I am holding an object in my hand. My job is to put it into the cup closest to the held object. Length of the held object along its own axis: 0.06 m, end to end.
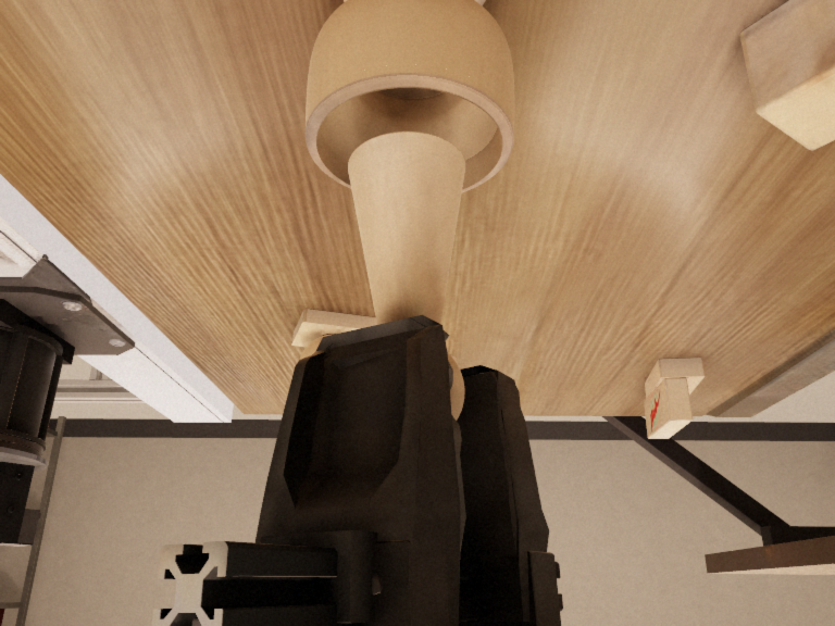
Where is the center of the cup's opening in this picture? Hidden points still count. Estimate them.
[409, 148]

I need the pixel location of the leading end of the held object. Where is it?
[406, 167]

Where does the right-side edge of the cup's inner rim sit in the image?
[502, 150]

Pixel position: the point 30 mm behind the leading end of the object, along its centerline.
[408, 295]

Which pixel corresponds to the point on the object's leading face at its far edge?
[406, 199]

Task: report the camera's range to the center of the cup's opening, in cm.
16.4 cm

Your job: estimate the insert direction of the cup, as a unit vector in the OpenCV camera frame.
[0.01, -0.93, 0.37]

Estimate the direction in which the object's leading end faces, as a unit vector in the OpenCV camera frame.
[-0.02, -0.92, 0.39]

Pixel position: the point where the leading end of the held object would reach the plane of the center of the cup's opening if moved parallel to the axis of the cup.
[407, 126]

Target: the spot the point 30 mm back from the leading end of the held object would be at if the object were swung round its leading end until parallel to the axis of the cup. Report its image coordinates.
[404, 296]

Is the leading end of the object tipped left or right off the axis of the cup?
left

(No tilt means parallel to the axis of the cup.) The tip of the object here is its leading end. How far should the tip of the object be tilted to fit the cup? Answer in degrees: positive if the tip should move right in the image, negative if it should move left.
+2°

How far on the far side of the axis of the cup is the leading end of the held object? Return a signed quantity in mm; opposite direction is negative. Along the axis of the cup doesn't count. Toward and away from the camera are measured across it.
-8.2
